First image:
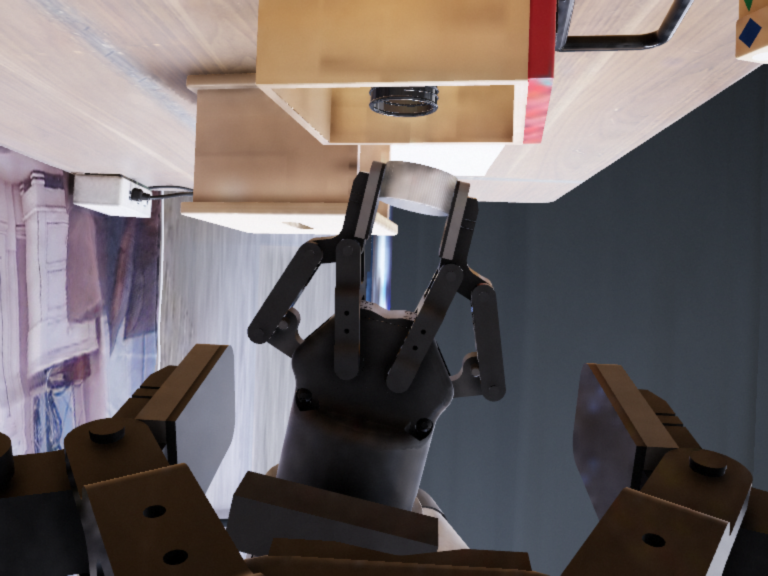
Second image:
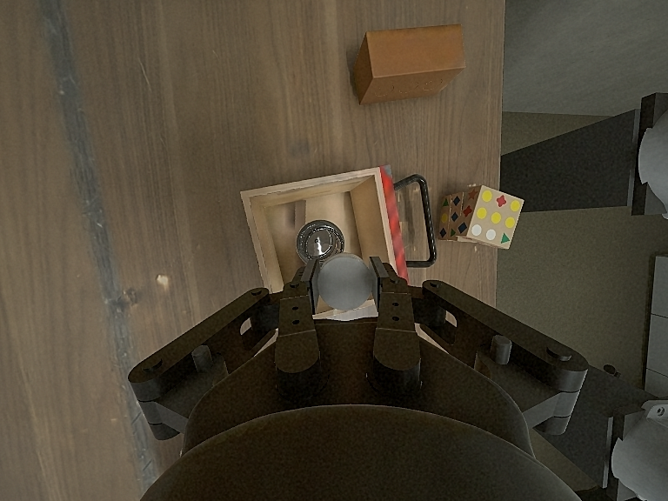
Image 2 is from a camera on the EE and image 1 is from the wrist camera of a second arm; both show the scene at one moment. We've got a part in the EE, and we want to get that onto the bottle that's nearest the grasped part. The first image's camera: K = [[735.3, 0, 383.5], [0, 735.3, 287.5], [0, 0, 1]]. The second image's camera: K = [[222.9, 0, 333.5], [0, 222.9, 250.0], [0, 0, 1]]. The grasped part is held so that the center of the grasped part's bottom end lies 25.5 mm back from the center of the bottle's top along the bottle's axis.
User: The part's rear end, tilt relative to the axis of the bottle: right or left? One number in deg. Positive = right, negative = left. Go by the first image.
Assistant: -12
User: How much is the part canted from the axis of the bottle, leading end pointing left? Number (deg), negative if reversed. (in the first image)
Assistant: -12
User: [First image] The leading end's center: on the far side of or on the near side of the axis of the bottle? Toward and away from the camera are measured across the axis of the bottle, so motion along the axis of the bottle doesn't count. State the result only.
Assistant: Far side
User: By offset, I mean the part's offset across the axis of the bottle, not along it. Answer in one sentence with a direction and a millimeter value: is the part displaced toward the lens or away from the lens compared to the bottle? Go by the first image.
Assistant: It is displaced 20.9 mm away from the lens.
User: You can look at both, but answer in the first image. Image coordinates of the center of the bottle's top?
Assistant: (403, 108)
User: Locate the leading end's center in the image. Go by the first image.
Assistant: (421, 171)
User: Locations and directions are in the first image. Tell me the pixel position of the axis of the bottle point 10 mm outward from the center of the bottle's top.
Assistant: (402, 129)
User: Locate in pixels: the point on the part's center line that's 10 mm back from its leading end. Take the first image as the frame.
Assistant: (417, 190)
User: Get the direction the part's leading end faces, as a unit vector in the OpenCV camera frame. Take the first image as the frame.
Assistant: [0.23, -0.97, 0.01]
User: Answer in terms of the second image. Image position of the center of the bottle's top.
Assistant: (324, 246)
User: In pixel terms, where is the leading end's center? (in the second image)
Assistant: (344, 277)
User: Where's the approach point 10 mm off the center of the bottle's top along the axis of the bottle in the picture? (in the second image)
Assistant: (326, 248)
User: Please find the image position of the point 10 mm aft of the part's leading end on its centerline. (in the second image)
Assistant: (344, 280)
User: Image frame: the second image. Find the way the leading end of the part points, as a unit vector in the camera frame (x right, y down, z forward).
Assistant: [0.04, -0.12, 0.99]
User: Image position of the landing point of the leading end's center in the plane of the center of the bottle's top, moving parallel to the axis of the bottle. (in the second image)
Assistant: (338, 270)
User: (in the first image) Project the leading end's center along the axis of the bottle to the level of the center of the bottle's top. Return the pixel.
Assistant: (423, 120)
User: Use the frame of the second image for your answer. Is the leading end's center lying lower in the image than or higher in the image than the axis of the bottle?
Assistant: Lower
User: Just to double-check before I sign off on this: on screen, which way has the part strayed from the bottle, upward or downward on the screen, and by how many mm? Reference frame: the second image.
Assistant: Downward, 20.1 mm
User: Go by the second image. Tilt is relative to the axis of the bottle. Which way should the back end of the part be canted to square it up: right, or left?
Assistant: It should be canted right.
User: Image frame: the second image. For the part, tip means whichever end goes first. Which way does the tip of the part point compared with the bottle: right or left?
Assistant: Right
